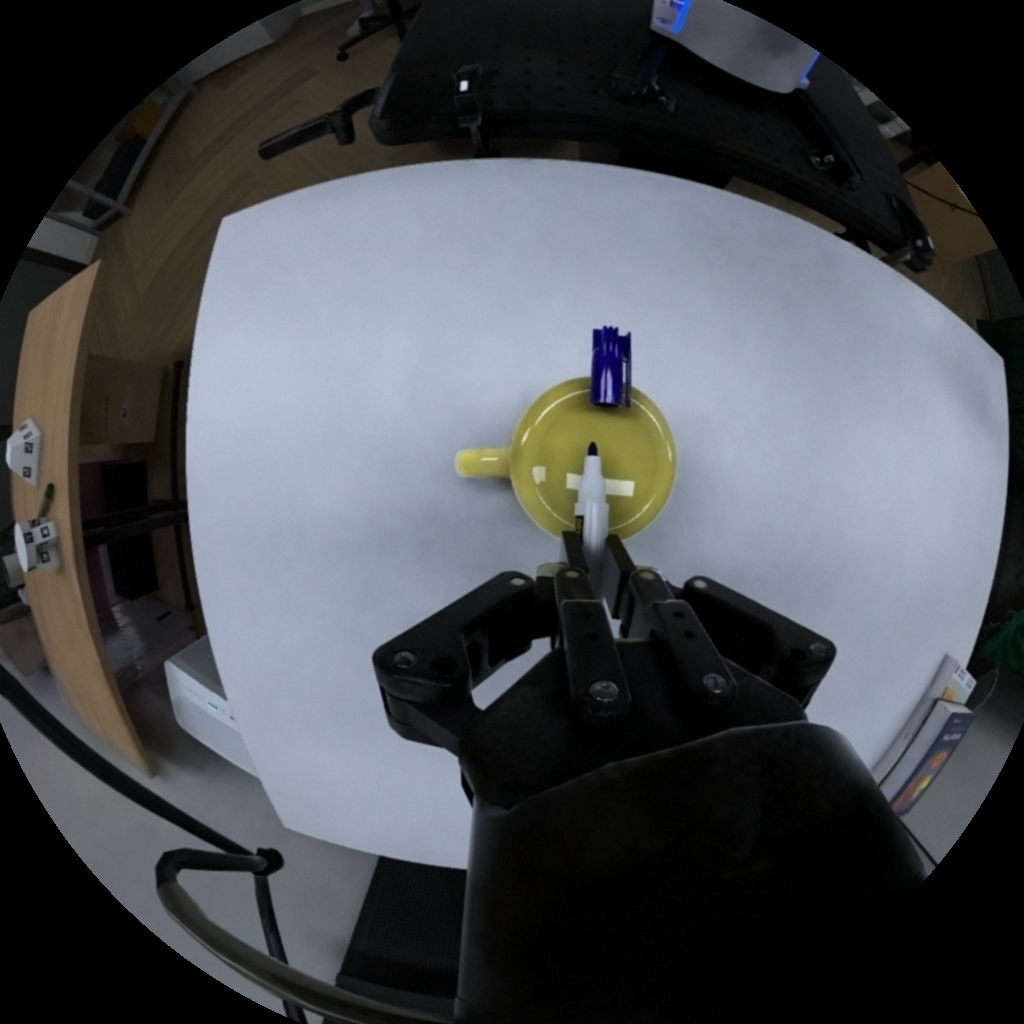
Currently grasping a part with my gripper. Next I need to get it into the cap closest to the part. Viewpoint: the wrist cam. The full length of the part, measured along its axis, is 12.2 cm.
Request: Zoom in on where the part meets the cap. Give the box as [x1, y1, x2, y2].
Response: [530, 350, 680, 500]
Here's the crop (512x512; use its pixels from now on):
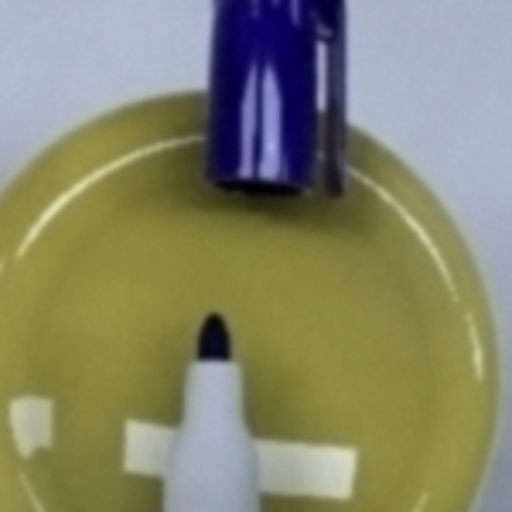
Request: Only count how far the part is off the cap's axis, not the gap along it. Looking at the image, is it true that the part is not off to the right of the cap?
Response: Yes
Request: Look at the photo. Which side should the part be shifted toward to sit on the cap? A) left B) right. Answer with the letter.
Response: B
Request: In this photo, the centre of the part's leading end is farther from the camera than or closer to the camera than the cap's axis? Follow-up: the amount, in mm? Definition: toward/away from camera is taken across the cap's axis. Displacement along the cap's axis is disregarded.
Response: Unclear from this view: somewhere between 17.0 mm closer and 2.0 mm closer. A closer look or another angle would help.
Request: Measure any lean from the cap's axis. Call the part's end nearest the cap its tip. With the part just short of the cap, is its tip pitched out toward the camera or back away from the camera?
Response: Back away from the camera
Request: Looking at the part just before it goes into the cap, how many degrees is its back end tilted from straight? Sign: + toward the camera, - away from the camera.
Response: +12°
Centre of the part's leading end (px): [214, 312]
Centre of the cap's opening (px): [258, 187]
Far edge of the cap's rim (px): [257, 193]
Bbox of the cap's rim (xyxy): [211, 180, 305, 194]
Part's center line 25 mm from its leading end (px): [211, 497]
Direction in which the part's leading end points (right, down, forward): [0.04, -1.00, 0.06]
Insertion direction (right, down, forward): [0.06, -0.99, -0.16]
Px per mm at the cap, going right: 7.2
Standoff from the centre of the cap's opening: 18.1 mm
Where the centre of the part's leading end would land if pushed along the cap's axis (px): [221, 178]
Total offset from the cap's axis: 8.5 mm
